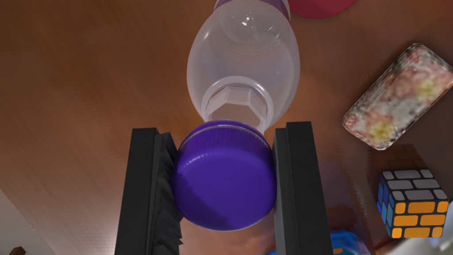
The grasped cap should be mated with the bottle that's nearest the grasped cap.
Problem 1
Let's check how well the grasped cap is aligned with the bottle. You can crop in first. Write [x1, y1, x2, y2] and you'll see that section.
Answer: [100, 20, 310, 230]
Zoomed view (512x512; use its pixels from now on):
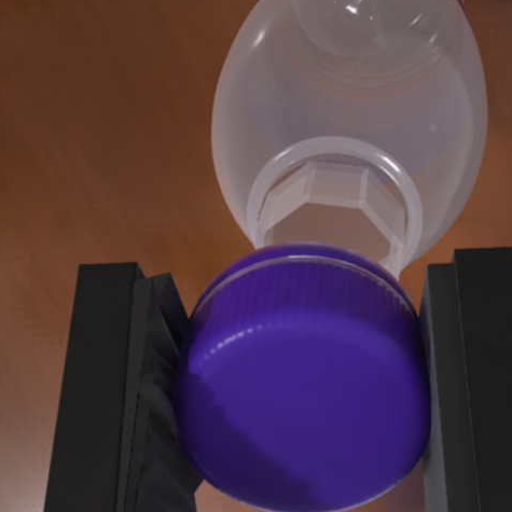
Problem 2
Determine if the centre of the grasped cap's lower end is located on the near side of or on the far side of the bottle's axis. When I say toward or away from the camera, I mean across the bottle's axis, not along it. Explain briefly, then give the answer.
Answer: Leading end at [304, 341], bottle at [327, 263]
Gap along the axis ≈ 27.6 mm
Pushed straight on, it lands at [321, 241]
Its miss has a component of 20.4 px to the near side
Scale that way ≈ 5.57 px/mm
Offset = 20.4 / 5.57 = 3.7 mm
Answer: near side
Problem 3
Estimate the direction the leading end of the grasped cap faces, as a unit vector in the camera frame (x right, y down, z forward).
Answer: [0.00, -0.50, 0.87]
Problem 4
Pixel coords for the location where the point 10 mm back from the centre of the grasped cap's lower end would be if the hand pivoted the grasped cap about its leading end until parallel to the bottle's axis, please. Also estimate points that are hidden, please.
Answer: [296, 389]
